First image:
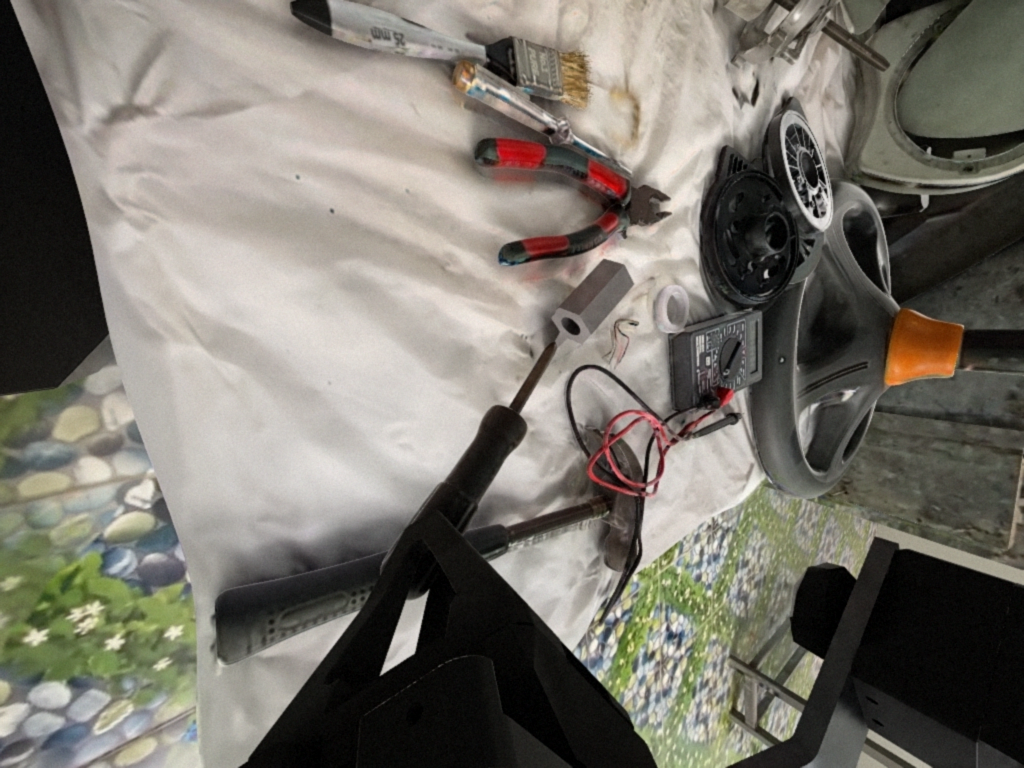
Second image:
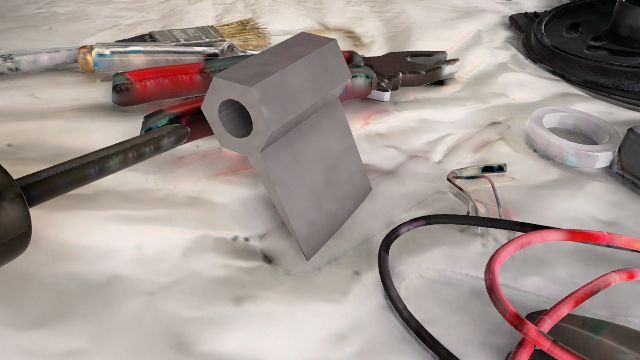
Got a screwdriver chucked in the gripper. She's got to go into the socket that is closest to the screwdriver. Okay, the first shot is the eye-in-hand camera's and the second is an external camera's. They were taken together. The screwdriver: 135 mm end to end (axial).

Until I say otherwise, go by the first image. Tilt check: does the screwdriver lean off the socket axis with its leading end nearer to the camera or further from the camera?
Further

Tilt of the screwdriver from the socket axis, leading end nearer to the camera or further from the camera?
Further

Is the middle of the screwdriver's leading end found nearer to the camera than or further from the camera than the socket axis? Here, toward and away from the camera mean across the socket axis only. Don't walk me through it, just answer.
Nearer

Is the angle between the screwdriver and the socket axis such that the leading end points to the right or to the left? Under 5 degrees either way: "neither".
Left

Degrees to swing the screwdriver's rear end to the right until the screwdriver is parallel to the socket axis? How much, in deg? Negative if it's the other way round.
-7
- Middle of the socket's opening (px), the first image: (570, 326)
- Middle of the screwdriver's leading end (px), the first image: (555, 342)
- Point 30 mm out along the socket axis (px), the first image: (537, 363)
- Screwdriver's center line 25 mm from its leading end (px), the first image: (533, 376)
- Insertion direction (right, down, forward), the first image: [0.62, -0.69, 0.37]
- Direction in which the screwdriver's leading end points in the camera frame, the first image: [0.48, -0.72, 0.49]
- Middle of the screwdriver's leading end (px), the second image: (188, 130)
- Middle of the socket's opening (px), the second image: (235, 119)
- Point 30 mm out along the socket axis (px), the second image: (155, 168)
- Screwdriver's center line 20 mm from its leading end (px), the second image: (128, 153)
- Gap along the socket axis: 15.9 mm
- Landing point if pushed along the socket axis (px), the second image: (228, 106)
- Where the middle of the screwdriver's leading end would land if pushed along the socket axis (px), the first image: (572, 322)
